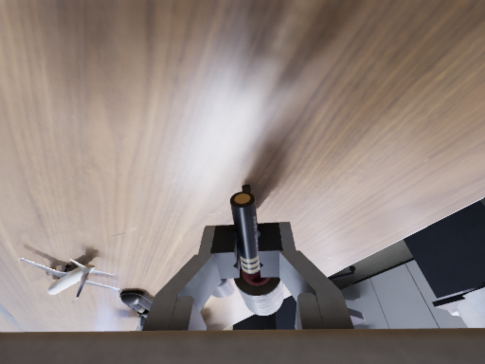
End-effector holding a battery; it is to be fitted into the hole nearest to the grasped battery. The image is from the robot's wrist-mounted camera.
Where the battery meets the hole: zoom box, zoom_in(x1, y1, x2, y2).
zoom_in(210, 200, 340, 330)
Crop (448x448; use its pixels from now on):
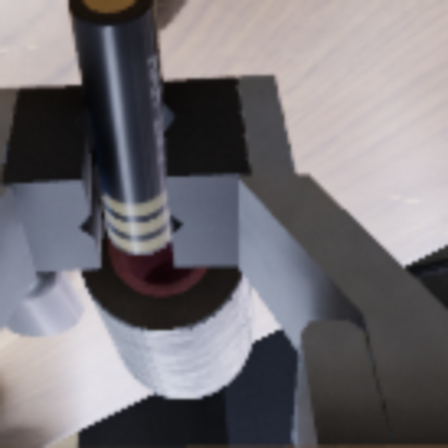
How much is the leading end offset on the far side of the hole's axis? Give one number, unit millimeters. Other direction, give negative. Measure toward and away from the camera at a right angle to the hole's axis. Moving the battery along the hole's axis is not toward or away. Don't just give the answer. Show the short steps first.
Leading end at (142, 229), hole at (161, 240)
Gap along the axis ≈ 18.6 mm
Pushed straight in, it lands at (156, 278)
Its miss has a component of 34.6 px closer to the camera
Scale that way ≈ 5.94 px/mm
Offset = 34.6 / 5.94 = 5.8 mm
Answer: -5.8
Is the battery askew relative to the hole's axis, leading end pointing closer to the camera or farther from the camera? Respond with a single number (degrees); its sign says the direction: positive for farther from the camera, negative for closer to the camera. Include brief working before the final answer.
Leading end at (142, 229)
30 mm back along its center line: (122, 84)
If it were straight, that would be at (109, 122)
The difference has a component of 34.7 px farther from the camera
At about 6.84 px/mm, that's 34.7 / 6.84 = 5.1 mm
Its tail end leans asin(5.1 / 30) = 10° that way, so its leading end points closer to the camera
Answer: -10
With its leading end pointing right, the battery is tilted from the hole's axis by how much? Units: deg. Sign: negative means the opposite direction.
-5
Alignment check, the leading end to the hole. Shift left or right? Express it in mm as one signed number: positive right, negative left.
2.4
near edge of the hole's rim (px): (173, 283)
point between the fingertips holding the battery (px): (132, 106)
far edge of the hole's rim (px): (149, 201)
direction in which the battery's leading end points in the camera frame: [0.11, 0.83, 0.55]
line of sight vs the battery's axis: 35°
